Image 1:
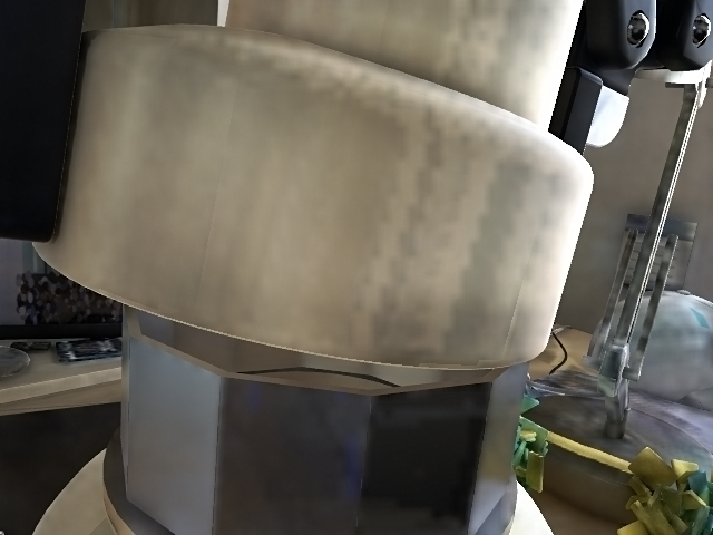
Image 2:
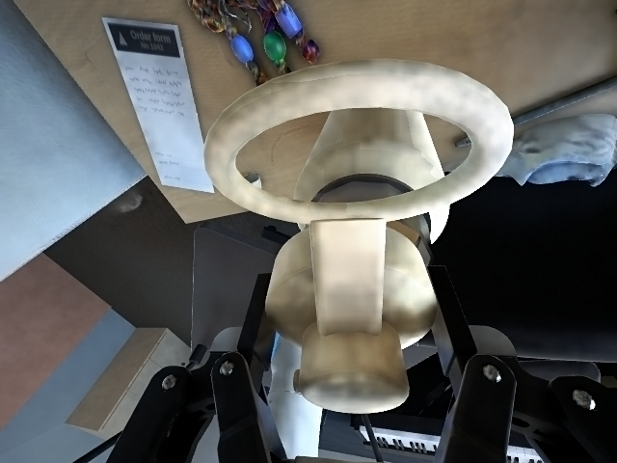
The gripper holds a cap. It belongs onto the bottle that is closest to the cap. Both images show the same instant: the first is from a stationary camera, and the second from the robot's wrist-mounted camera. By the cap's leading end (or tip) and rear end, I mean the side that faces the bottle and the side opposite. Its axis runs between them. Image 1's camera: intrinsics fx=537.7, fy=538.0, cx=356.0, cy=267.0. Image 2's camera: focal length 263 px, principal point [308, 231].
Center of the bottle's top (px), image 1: [330, 308]
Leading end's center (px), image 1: [303, 279]
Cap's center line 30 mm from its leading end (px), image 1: [347, 75]
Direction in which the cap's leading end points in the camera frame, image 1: [-0.22, 0.96, 0.14]
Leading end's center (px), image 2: [346, 276]
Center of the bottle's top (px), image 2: [362, 262]
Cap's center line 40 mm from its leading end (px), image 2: [349, 360]
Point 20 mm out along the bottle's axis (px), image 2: [359, 296]
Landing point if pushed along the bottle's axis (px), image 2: [347, 266]
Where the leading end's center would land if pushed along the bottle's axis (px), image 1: [300, 318]
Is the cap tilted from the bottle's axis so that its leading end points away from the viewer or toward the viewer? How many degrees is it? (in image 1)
Toward, 3.2°
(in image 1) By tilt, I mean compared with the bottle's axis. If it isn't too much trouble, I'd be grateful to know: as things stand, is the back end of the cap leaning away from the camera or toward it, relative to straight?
Away
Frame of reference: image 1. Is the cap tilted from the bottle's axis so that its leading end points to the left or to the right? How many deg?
Left, 7.1°
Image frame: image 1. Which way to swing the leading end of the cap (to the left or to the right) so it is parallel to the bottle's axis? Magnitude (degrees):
Right, 7.1°
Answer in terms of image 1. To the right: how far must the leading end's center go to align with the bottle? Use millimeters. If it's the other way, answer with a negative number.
5
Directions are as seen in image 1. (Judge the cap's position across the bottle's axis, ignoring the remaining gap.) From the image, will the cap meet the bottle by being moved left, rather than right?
No
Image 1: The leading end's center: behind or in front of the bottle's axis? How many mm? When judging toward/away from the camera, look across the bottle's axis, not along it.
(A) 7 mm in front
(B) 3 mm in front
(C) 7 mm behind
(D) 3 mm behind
A
